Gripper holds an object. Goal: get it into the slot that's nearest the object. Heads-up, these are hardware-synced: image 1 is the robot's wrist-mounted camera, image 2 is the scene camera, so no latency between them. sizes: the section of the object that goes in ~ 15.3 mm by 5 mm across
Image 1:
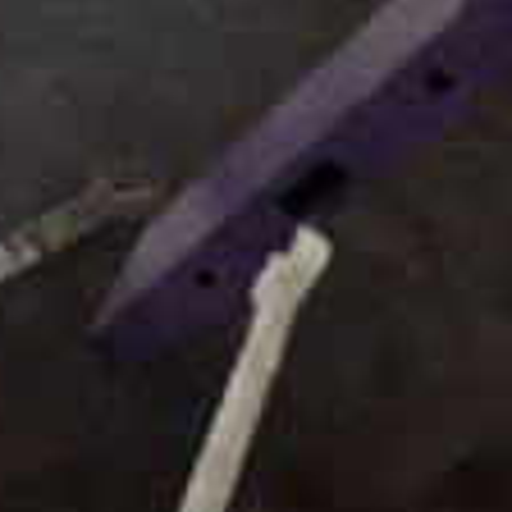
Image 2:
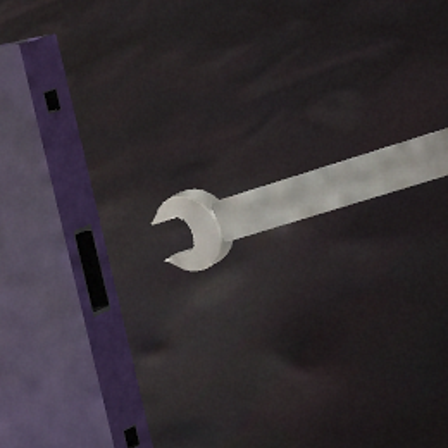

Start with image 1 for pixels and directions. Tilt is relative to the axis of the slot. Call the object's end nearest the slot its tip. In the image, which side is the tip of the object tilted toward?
Left

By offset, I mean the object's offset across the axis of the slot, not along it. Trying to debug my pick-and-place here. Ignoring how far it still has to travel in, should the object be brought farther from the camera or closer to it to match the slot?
Farther

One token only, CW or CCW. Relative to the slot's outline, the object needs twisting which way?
CW

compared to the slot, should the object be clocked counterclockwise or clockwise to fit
clockwise

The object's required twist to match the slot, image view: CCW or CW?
CW

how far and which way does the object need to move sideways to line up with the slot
2 mm left

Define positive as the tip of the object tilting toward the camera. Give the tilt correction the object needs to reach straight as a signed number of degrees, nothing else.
7.1

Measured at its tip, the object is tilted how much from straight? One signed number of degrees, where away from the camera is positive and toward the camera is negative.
+7.1°
